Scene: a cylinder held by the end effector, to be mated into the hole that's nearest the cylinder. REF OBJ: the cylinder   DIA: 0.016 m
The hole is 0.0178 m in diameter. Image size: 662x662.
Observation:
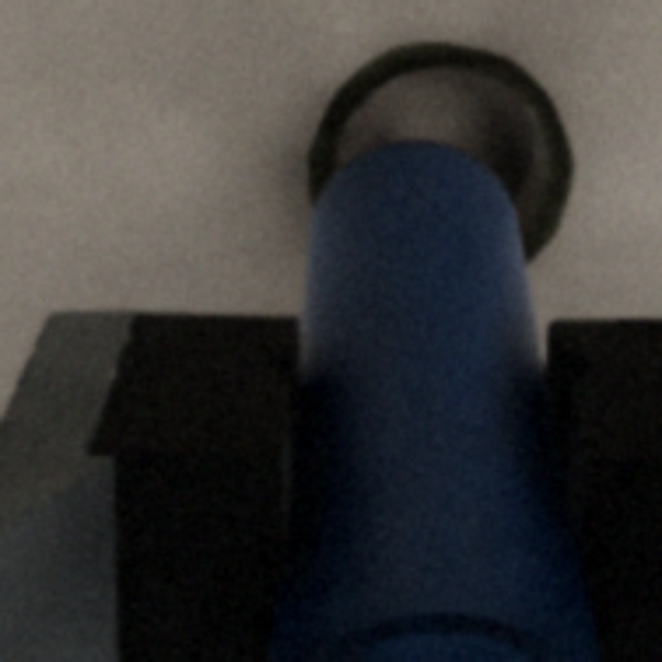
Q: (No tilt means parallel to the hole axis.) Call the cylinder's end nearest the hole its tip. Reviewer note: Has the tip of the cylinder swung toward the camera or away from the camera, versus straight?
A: The tip has swung 6° toward the camera.
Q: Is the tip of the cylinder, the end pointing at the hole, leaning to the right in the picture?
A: Yes
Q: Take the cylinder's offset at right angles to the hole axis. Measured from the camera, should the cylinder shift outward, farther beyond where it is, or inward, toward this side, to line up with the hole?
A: Inward
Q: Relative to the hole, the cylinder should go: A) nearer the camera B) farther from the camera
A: A
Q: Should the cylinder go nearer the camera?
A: Yes
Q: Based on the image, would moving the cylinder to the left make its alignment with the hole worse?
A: Yes
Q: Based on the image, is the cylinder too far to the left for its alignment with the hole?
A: Yes
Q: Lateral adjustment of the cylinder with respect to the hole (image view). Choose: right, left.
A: Right
